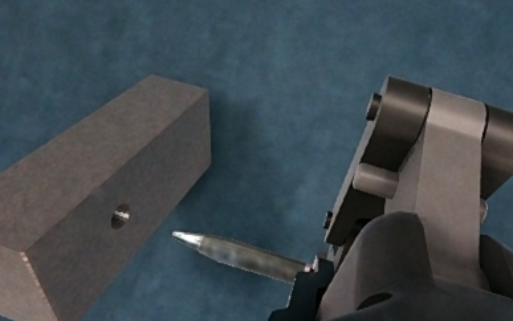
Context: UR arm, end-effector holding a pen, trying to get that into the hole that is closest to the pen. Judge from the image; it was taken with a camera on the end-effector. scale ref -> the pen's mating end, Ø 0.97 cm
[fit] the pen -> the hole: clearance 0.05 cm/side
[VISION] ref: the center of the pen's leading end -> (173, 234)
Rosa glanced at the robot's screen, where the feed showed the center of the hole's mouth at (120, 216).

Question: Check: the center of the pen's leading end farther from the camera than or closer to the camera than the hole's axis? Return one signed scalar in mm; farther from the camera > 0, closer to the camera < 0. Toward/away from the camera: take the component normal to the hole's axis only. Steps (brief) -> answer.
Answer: Leading end at (173, 234), hole at (120, 216)
Gap along the axis ≈ 18.8 mm
Pushed straight in, it lands at (131, 220)
Its miss has a component of 12.0 px farther from the camera
Scale that way ≈ 1.34 px/mm
Offset = 12.0 / 1.34 = 9.0 mm
So: 9.0
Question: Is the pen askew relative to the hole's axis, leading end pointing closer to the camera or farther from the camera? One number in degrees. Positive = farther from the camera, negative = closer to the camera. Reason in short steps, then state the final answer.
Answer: If it were straight, the pen would be seen about 66° from end-on
It's seen about 73° from end-on
Its rear end leans 73 - 66 = 7° farther from the camera, so its leading end points closer to the camera
So: -7
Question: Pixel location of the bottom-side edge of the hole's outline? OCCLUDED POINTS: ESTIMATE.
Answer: (114, 229)
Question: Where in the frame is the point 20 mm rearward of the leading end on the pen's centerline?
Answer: (220, 248)
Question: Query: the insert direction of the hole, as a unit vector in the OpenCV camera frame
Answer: [-0.95, -0.26, 0.14]
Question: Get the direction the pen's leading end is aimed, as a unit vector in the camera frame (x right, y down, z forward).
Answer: [-0.96, -0.29, 0.03]
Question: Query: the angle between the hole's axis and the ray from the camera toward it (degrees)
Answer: 59
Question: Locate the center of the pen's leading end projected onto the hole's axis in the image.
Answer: (164, 230)
